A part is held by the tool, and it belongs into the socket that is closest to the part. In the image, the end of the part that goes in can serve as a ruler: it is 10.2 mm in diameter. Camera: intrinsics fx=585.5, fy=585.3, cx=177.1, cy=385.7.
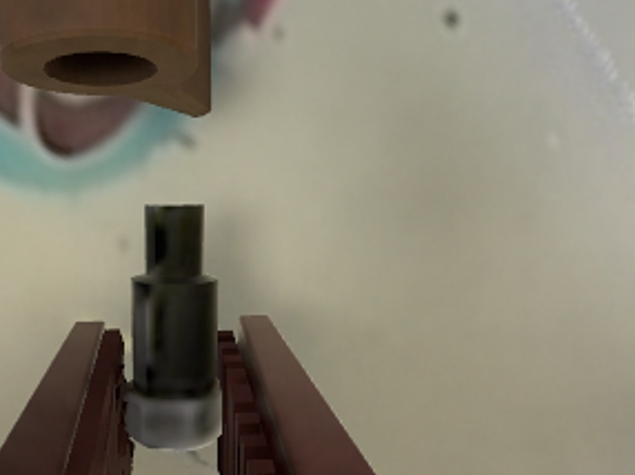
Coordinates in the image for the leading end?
x=174, y=204

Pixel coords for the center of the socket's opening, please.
x=100, y=70

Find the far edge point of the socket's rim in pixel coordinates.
x=104, y=86

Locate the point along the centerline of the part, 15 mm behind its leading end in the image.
x=175, y=335

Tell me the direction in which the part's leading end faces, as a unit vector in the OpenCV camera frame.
[0.00, -0.95, -0.32]

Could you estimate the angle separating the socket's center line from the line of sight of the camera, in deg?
75

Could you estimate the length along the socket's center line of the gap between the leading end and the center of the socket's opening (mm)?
14

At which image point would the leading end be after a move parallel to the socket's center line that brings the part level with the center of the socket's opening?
x=170, y=63

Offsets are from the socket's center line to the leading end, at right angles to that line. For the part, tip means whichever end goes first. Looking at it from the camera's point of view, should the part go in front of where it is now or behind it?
behind

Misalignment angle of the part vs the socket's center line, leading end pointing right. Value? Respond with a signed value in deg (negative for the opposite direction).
1

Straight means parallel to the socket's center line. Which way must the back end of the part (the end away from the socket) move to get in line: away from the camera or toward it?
Toward it

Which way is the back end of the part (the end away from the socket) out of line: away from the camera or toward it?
Away from the camera
